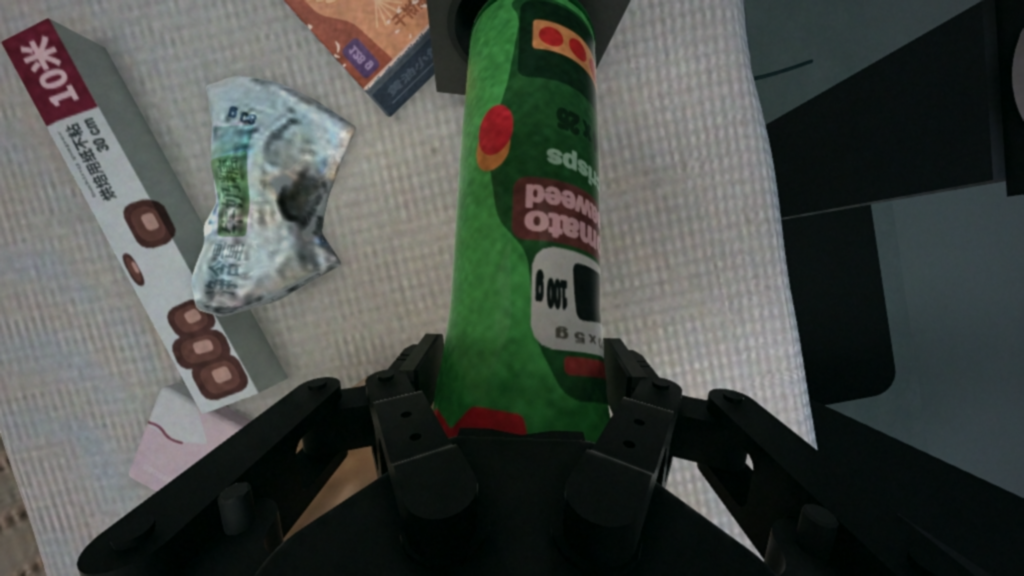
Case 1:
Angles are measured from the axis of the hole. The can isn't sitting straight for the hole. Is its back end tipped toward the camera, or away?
Toward
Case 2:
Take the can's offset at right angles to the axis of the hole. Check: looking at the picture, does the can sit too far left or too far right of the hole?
Too far right
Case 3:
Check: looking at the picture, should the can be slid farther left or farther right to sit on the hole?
Farther left
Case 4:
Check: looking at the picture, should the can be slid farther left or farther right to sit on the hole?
Farther left
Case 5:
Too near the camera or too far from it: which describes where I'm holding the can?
Too near the camera.
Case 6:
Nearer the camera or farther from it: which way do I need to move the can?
Farther from it.
